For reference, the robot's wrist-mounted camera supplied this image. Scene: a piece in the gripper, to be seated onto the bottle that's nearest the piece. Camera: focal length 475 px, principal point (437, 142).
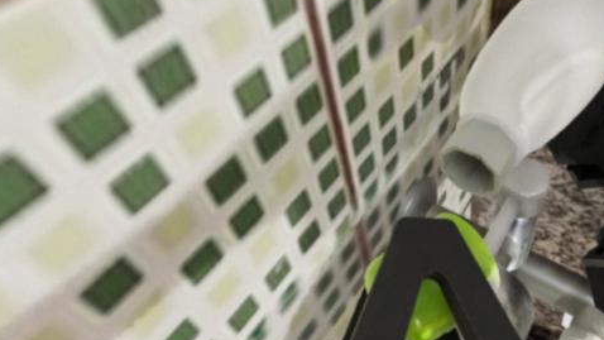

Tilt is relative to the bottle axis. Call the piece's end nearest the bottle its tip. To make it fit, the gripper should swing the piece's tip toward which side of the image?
Left

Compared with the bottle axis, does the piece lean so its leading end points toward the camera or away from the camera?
away

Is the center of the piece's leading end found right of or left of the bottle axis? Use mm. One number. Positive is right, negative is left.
11.8

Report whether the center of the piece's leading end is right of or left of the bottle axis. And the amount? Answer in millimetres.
11.8 mm right

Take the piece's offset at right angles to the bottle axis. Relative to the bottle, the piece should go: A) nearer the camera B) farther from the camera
A
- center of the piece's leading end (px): (466, 253)
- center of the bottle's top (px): (468, 172)
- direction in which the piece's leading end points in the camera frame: [0.76, -0.40, 0.51]
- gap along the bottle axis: 19.8 mm
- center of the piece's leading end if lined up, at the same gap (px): (435, 222)
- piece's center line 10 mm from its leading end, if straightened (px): (449, 282)
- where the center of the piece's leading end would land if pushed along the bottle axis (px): (496, 201)
